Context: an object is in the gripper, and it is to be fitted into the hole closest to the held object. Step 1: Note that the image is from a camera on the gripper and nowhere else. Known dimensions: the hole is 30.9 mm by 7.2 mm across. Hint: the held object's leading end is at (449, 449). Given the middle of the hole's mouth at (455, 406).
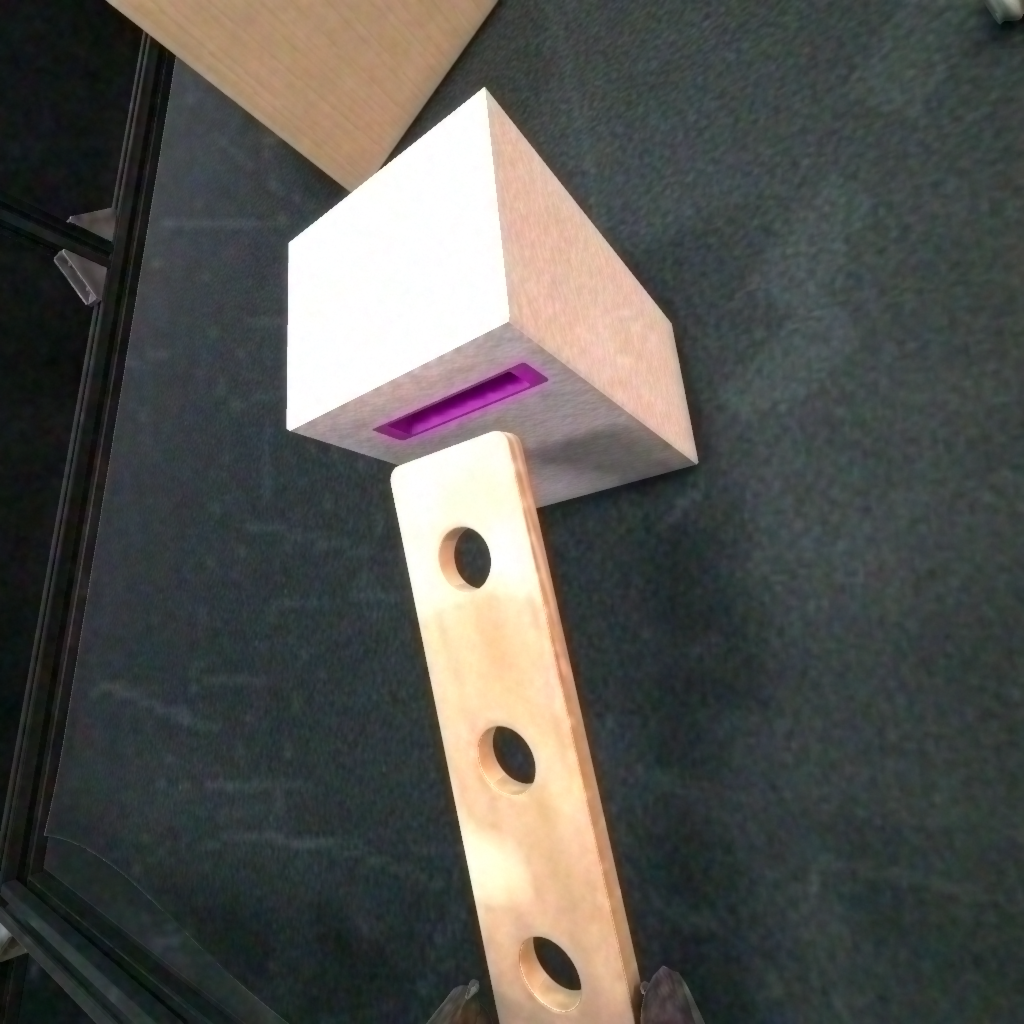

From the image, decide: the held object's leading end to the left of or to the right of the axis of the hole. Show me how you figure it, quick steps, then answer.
Leading end at (449, 449), hole at (455, 406)
Gap along the axis ≈ 8.9 mm
Pushed straight in, it lands at (446, 407)
Its miss has a component of 8.9 px to the left
Scale that way ≈ 5.17 px/mm
Offset = 8.9 / 5.17 = 1.7 mm
=> left
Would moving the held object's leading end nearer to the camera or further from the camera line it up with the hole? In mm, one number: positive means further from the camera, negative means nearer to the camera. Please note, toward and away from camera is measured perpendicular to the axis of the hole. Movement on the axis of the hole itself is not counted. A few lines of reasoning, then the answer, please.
Leading end at (449, 449), hole at (455, 406)
Gap along the axis ≈ 8.9 mm
Pushed straight in, it lands at (446, 407)
Its miss has a component of 0.4 px further from the camera
Scale that way ≈ 2.32 px/mm
Offset = 0.4 / 2.32 = 0.2 mm
=> -0.2
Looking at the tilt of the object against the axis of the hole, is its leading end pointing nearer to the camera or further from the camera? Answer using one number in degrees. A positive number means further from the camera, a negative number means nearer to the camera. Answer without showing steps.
-9
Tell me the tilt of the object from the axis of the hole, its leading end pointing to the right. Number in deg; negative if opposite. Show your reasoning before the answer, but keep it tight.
Leading end at (449, 449)
50 mm back along its center line: (505, 714)
If it were straight, that would be at (469, 729)
The difference has a component of 38.2 px to the right
At about 5.75 px/mm, that's 38.2 / 5.75 = 6.6 mm
Its back end leans asin(6.6 / 50) = 8° that way, so its leading end points to the left
=> -8
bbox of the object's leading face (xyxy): [388, 425, 517, 469]
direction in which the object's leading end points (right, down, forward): [-0.21, -0.97, 0.09]
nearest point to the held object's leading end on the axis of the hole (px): (458, 448)
